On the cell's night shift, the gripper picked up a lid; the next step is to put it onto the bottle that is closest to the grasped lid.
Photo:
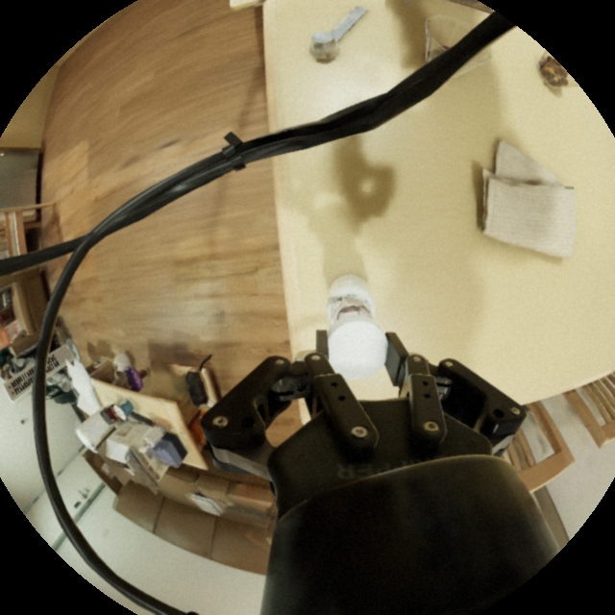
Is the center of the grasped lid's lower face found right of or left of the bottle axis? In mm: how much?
Right, 0.1 mm
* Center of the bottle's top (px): [352, 323]
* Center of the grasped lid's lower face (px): [354, 343]
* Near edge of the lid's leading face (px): [351, 314]
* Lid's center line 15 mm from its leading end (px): [357, 351]
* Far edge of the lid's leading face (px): [356, 369]
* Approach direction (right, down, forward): [0.14, -0.32, 0.94]
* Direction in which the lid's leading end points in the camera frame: [0.06, -0.22, 0.97]
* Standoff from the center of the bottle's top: 37.1 mm
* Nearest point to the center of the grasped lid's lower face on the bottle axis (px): [354, 343]
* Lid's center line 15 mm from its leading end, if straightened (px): [355, 353]
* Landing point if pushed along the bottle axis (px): [352, 324]
